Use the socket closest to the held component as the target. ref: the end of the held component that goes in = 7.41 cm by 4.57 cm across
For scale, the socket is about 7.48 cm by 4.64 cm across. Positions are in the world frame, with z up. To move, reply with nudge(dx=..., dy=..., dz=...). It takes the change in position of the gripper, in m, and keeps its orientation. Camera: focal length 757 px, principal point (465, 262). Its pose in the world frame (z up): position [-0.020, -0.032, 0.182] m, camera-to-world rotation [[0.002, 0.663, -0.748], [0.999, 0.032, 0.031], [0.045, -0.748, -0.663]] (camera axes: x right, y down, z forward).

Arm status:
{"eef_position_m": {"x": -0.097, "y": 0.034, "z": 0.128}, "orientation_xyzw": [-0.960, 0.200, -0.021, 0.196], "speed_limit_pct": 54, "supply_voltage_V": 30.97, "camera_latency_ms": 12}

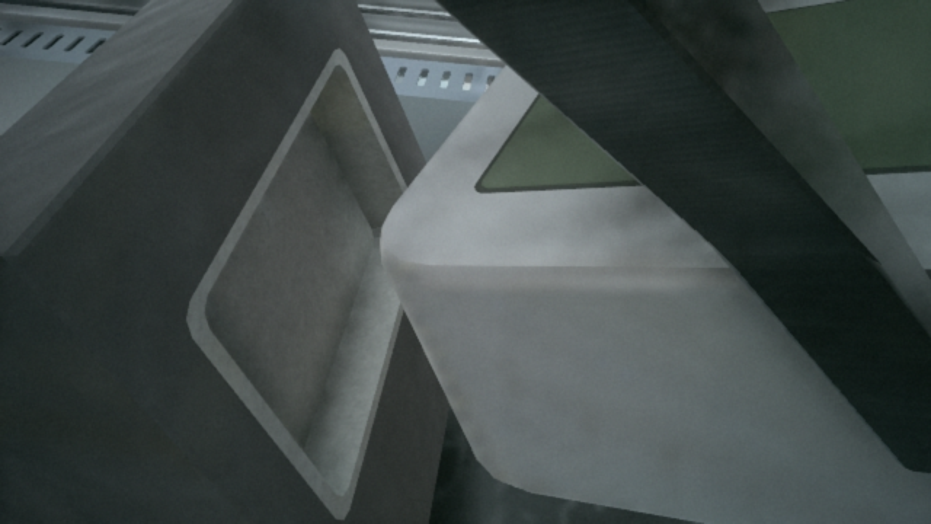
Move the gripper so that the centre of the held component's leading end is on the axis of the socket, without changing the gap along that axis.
nudge(dx=0.000, dy=0.000, dz=0.000)
